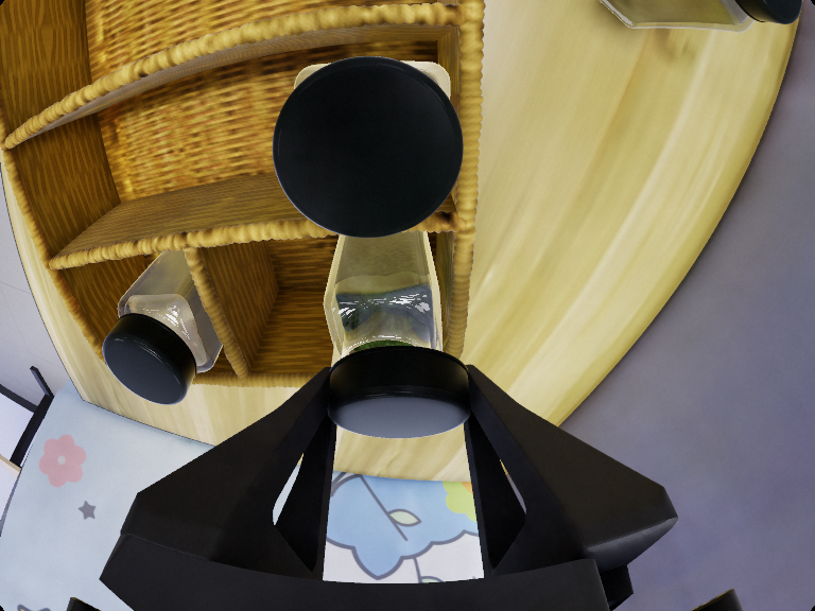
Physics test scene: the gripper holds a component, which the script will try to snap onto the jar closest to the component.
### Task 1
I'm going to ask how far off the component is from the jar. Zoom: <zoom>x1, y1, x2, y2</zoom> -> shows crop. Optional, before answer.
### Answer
<zoom>300, 240, 550, 490</zoom>
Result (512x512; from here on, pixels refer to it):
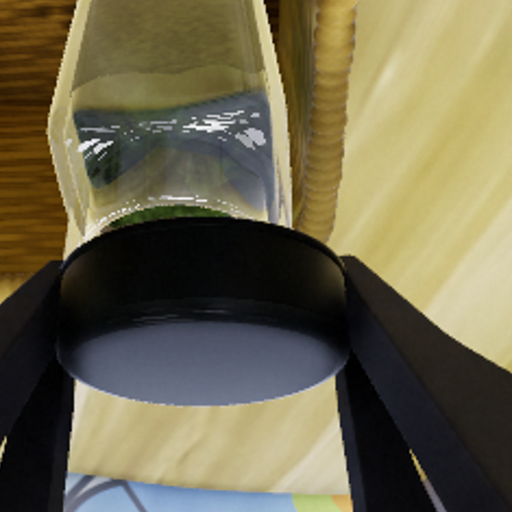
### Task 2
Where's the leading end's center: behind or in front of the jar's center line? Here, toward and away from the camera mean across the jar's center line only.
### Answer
In front
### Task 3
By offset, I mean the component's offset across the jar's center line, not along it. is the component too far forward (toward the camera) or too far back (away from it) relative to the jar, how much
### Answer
too far forward, 5.0 mm
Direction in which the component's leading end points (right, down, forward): [-0.02, -0.79, 0.61]
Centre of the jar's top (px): [176, 279]
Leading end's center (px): [202, 287]
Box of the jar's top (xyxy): [62, 196, 291, 344]
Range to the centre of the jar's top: 11.7 cm
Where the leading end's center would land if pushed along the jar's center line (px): [201, 258]
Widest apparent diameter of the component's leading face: 287 px
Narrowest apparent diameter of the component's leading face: 124 px
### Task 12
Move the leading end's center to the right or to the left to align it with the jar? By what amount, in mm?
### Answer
4.0 mm left
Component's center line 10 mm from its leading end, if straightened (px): [204, 340]
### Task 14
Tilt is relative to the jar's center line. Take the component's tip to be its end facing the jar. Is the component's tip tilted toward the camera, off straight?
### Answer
Yes.
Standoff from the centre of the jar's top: 5.9 mm
